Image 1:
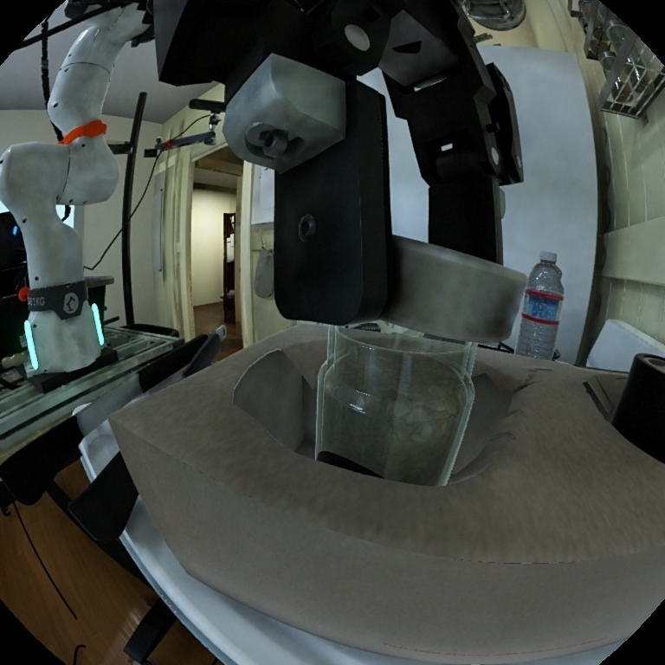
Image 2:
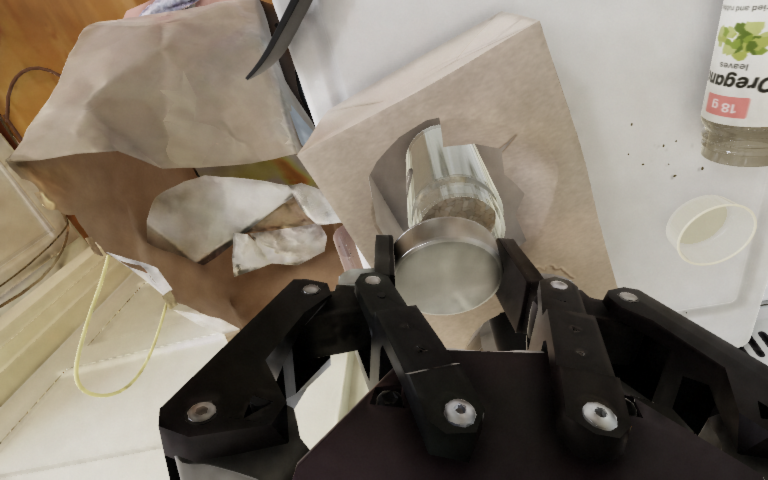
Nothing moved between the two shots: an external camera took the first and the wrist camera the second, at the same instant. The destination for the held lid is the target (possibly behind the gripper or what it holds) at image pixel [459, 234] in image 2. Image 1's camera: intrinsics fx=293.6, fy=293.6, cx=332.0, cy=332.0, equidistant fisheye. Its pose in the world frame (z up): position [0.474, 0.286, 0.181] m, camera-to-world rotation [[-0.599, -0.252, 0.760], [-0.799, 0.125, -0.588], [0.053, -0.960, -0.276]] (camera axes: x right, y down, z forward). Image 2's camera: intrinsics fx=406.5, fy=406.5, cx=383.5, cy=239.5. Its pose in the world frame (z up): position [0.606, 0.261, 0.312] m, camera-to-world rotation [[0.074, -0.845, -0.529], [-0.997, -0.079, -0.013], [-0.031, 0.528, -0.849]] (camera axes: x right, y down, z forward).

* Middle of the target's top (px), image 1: (403, 328)
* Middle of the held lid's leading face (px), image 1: (413, 300)
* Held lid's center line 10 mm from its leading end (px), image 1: (424, 256)
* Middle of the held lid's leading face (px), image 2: (443, 258)
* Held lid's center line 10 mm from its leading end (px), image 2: (446, 275)
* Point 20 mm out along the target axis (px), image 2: (465, 261)
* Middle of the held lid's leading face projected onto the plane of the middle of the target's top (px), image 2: (441, 246)
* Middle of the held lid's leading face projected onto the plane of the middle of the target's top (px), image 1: (408, 339)
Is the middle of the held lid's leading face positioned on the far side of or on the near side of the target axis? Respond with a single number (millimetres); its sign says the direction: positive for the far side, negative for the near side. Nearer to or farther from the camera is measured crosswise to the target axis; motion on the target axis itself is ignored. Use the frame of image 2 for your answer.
4
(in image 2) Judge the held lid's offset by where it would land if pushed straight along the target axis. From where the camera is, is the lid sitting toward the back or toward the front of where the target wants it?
back
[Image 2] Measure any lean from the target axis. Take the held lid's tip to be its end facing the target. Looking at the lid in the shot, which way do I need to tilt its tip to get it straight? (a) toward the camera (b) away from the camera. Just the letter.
b
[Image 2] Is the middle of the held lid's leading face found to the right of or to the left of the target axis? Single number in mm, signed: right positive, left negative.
-8
